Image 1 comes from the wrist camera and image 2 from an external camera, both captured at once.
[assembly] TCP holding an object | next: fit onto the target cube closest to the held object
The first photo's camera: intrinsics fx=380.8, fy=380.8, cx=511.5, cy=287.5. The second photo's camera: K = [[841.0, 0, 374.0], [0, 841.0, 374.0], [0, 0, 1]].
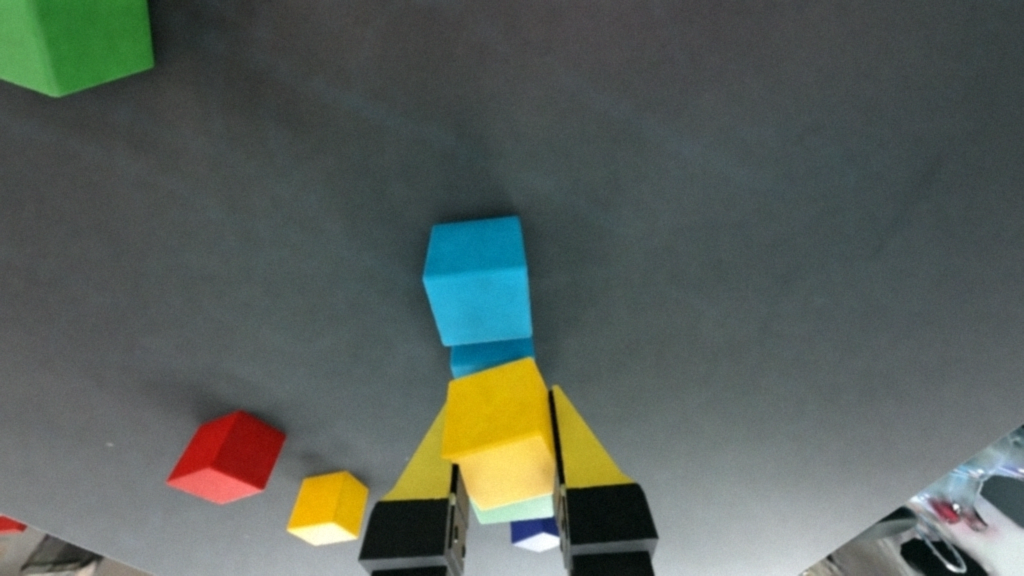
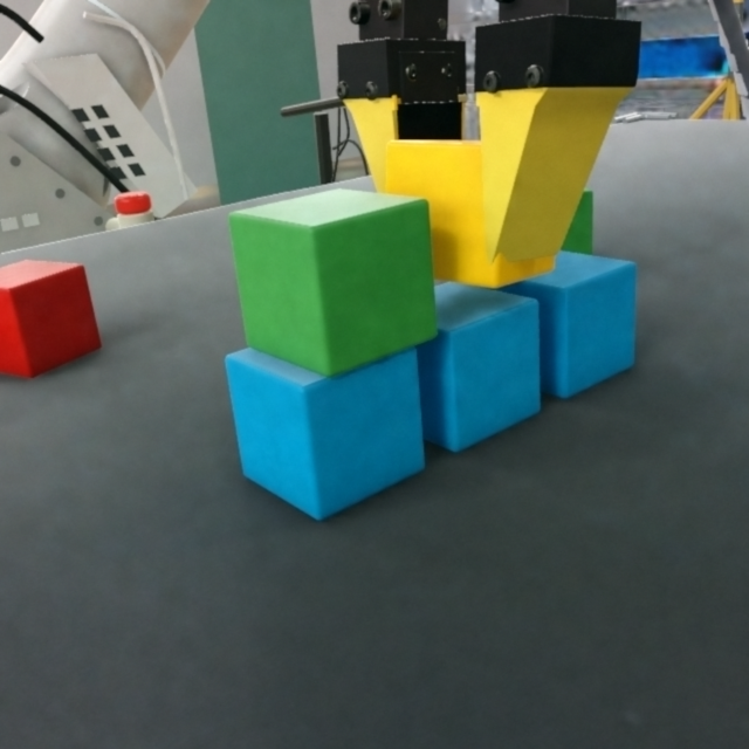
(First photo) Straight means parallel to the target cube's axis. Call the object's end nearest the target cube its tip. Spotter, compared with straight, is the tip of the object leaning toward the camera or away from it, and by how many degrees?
Away from the camera, 8°

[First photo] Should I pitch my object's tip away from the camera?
No.

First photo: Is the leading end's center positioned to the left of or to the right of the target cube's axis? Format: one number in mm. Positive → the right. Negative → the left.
3

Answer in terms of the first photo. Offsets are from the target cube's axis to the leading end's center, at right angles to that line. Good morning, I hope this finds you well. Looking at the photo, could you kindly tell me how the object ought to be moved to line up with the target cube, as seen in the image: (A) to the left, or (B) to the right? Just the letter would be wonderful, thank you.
A
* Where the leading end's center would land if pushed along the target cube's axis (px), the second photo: [471, 301]

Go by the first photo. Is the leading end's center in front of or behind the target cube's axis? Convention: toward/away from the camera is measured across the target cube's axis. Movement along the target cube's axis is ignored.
In front

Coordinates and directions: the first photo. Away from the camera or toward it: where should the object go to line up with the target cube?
Away from it
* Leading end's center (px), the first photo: [505, 396]

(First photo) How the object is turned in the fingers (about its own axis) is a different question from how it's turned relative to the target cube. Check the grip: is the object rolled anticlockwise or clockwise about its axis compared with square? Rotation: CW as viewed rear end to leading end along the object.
Anticlockwise
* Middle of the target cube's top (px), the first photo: [497, 386]
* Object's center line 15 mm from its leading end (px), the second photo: [473, 208]
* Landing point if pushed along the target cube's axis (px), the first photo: [504, 379]

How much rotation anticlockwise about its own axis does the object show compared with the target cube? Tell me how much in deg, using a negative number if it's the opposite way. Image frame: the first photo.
15

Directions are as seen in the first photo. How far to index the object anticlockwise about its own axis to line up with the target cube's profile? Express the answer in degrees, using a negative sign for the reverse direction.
-15
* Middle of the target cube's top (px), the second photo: [450, 303]

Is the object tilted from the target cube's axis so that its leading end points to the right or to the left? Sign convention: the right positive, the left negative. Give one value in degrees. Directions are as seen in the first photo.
1
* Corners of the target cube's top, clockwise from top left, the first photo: [449, 365], [535, 356], [538, 404], [463, 412]
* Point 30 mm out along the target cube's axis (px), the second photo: [443, 177]
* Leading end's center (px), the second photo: [470, 272]
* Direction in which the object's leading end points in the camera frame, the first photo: [-0.05, -0.54, 0.84]
